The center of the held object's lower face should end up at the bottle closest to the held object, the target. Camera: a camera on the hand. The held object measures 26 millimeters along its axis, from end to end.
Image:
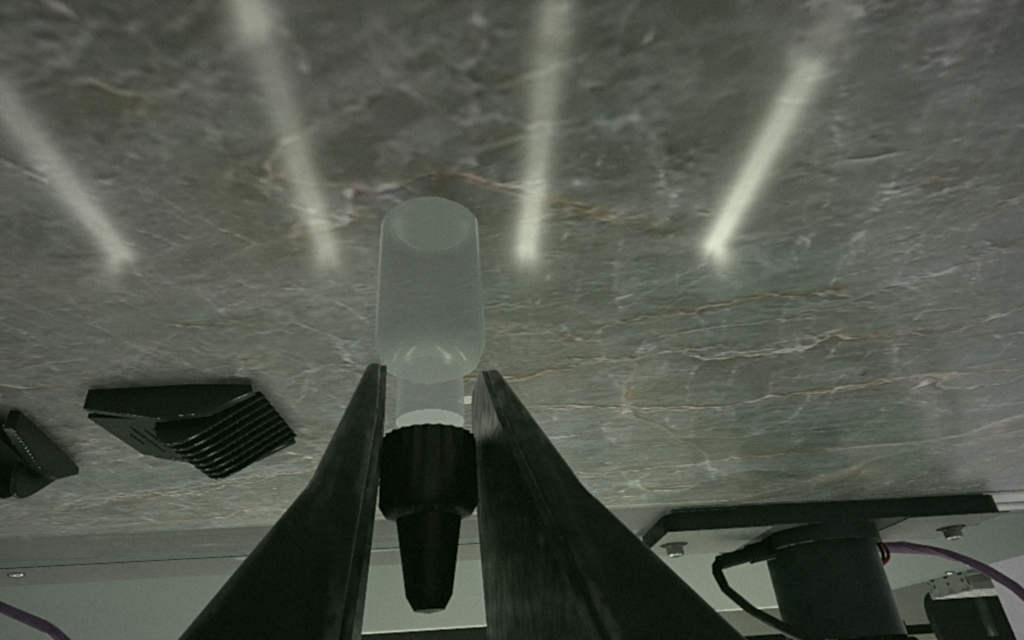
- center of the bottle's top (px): (430, 422)
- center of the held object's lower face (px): (428, 439)
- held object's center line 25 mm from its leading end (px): (429, 607)
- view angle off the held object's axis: 70.7 degrees
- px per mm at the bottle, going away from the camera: 2.2
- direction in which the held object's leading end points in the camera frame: [-0.07, -0.87, 0.49]
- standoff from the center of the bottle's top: 4.3 mm
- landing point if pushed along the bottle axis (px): (428, 415)

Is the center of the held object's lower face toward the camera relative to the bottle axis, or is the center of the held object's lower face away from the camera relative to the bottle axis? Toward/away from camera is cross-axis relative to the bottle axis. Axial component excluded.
toward

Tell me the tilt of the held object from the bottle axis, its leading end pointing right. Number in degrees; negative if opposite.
-0.5

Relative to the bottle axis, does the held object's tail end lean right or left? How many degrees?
right, 0.5 degrees
